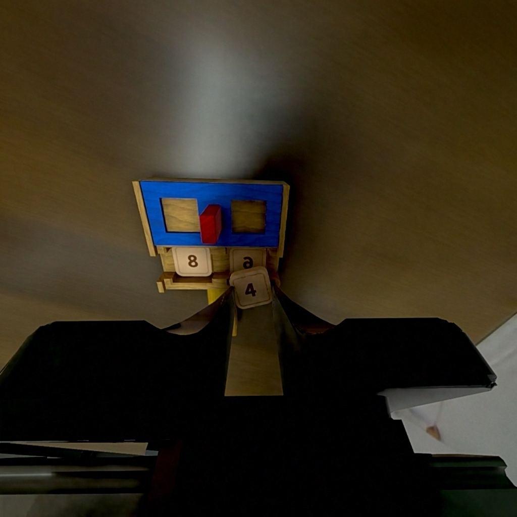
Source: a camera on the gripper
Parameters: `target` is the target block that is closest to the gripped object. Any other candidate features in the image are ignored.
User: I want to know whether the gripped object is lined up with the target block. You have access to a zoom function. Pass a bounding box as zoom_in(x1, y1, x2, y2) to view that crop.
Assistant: zoom_in(210, 220, 310, 320)
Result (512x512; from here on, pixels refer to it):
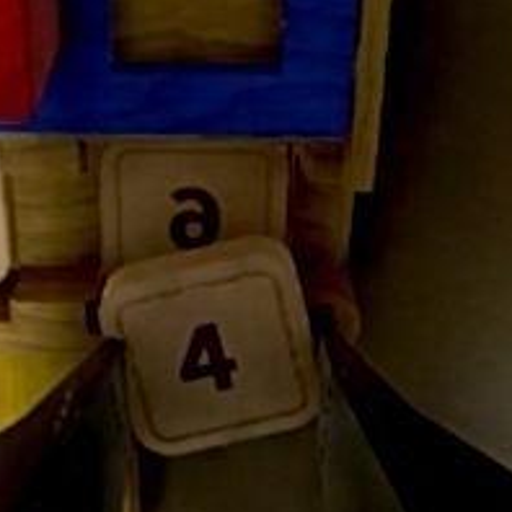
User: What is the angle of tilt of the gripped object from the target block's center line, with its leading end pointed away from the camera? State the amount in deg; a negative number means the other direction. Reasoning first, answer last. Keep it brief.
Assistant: If it were straight, the gripped object would be seen about 35° from end-on
It's seen about 26° from end-on
Its back end leans 35 - 26 = 9° nearer to the camera, so its leading end points further from the camera
=> 9
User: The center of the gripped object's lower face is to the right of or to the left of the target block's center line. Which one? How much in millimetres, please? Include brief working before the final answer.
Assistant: Leading end at (213, 334), target block at (193, 218)
Gap along the axis ≈ 10.1 mm
Pushed straight on, it lands at (213, 296)
Its miss has a component of 19.5 px to the right
Scale that way ≈ 6.54 px/mm
Offset = 19.5 / 6.54 = 3.0 mm
=> 3.0 mm right
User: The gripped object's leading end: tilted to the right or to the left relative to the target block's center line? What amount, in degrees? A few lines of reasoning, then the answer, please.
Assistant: Leading end at (213, 334)
10 mm back along its center line: (212, 366)
If it were straight, that would be at (214, 376)
The difference has a component of 1.6 px to the left
At about 7.22 px/mm, that's 1.6 / 7.22 = 0.2 mm
Its back end leans asin(0.2 / 10) = 1° that way, so its leading end points to the right
=> 1° right
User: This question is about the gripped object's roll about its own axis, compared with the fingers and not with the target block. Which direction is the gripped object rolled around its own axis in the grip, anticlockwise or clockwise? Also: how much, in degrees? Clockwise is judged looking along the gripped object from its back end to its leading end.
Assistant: 13° anticlockwise
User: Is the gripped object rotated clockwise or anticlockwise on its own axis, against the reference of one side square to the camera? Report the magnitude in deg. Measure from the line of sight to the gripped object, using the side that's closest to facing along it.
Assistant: 16° anticlockwise
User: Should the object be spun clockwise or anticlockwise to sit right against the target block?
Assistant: clockwise
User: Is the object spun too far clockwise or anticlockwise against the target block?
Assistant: anticlockwise
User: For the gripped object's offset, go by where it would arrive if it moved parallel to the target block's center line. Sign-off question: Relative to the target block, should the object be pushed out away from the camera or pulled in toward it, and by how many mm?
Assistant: In toward the camera, 14.0 mm
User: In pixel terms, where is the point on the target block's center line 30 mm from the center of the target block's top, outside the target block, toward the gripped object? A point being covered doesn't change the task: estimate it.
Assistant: (191, 336)
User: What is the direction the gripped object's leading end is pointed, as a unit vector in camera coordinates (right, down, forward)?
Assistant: [-0.02, -0.31, 0.95]
